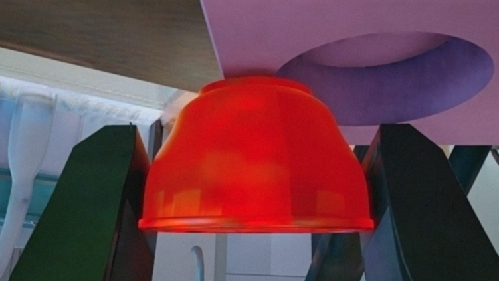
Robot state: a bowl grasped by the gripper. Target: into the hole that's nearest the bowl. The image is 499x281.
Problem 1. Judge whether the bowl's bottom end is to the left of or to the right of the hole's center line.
Left

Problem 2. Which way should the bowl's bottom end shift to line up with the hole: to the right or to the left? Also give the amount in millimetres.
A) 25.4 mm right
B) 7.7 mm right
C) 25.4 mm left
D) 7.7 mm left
A

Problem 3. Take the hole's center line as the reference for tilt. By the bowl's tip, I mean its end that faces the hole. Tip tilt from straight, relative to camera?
6° toward the camera.

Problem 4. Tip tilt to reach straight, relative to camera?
6° away from the camera.
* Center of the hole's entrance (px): (374, 89)
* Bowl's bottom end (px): (254, 97)
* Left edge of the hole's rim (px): (269, 93)
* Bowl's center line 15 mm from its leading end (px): (255, 165)
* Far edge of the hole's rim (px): (364, 126)
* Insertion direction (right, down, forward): [0.03, -0.95, 0.31]
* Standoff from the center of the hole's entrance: 1.4 mm
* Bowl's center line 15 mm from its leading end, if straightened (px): (253, 163)
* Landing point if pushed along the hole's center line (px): (255, 91)
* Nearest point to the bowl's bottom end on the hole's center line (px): (374, 95)
